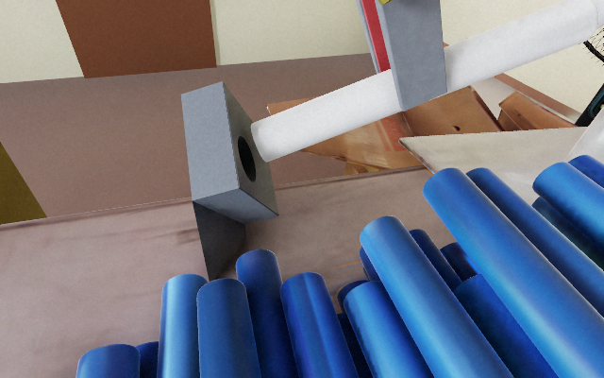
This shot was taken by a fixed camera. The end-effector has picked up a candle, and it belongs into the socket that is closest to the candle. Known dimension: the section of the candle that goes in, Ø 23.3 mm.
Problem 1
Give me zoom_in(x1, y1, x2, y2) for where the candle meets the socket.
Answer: zoom_in(180, 0, 430, 250)
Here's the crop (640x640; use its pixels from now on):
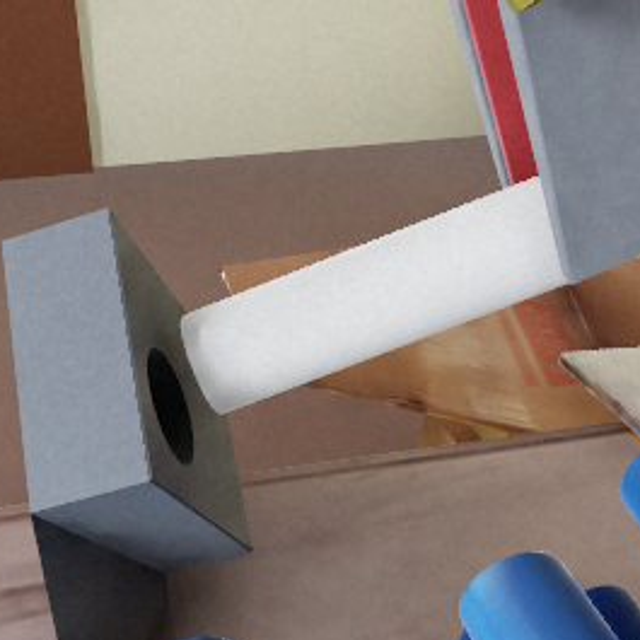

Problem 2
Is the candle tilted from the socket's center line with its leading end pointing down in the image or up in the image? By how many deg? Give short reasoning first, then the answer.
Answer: Leading end at (200, 366)
50 mm back along its center line: (411, 285)
If it were straight, that would be at (418, 304)
The difference has a component of 20.1 px up in the image
At about 4.69 px/mm, that's 20.1 / 4.69 = 4.3 mm
Its rear end leans asin(4.3 / 50) = 5° that way, so its leading end points down in the image
Answer: Down, 5 degrees

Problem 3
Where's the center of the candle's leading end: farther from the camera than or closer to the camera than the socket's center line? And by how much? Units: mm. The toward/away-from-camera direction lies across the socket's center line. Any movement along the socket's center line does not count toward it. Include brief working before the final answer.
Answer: Leading end at (200, 366), socket at (171, 406)
Gap along the axis ≈ 6.5 mm
Pushed straight in, it lands at (173, 374)
Its miss has a component of 10.6 px farther from the camera
Scale that way ≈ 1.19 px/mm
Offset = 10.6 / 1.19 = 8.9 mm
Answer: Farther, 8.9 mm

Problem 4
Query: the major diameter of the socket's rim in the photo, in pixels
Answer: 122 px

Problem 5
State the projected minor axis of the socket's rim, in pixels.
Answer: 32 px

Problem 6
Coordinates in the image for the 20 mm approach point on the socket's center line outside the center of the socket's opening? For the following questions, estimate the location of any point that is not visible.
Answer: (260, 382)

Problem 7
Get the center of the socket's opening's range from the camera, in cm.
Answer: 18.4 cm
